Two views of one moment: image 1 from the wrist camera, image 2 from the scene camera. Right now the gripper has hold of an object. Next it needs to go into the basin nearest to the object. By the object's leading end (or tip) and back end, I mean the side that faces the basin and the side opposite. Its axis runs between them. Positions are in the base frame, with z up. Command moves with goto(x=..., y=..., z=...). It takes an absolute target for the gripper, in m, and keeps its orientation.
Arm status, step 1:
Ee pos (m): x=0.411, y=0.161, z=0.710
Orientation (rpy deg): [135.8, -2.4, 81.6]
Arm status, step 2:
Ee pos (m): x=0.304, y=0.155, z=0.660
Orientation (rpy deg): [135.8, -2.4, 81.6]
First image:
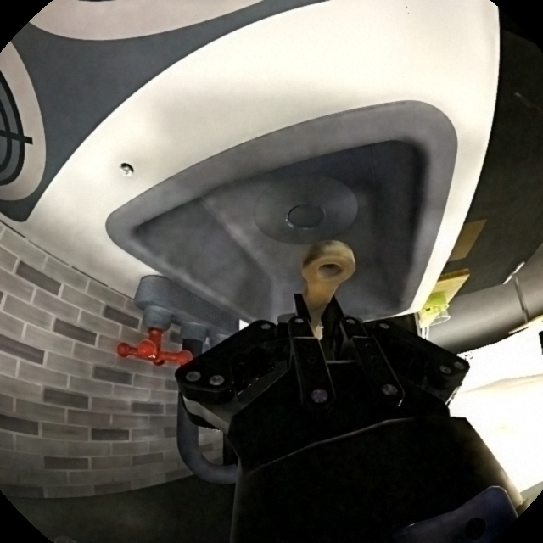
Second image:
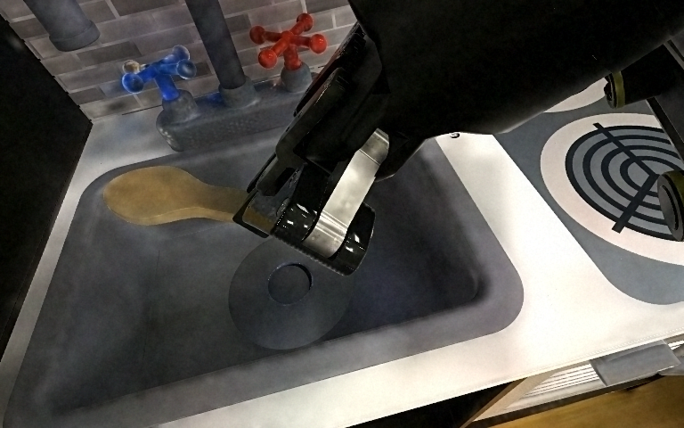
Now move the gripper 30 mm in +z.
goto(x=0.304, y=0.155, z=0.690)

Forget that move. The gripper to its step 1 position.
goto(x=0.411, y=0.161, z=0.710)
